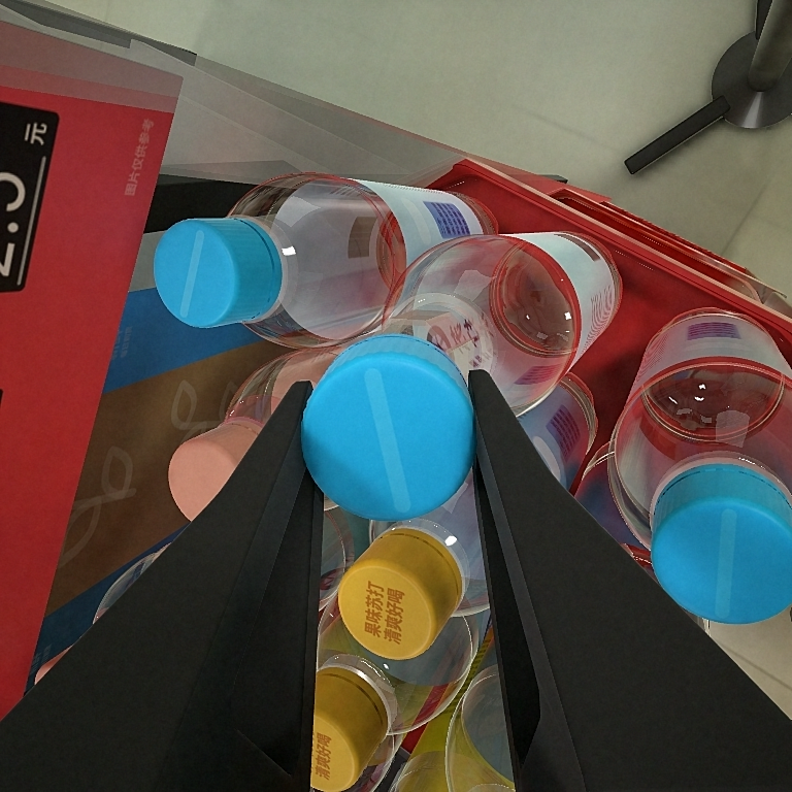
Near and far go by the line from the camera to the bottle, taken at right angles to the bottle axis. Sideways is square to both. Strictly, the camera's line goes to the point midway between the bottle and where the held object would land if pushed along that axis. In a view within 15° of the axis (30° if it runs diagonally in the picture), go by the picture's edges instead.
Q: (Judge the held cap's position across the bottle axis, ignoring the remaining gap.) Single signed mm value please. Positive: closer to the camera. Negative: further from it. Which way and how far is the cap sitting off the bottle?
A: 8
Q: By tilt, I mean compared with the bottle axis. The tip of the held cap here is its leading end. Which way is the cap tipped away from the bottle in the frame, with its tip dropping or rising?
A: rising
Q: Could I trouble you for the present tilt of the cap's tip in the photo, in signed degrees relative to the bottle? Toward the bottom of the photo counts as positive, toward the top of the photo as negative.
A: -10°
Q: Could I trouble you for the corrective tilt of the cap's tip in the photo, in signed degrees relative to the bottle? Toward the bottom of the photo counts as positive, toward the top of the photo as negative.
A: +10°
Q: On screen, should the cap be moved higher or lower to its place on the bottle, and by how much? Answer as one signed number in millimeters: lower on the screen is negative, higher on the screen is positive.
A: +7 mm
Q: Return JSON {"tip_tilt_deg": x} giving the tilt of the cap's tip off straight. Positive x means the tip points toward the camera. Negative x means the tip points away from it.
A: {"tip_tilt_deg": -20}
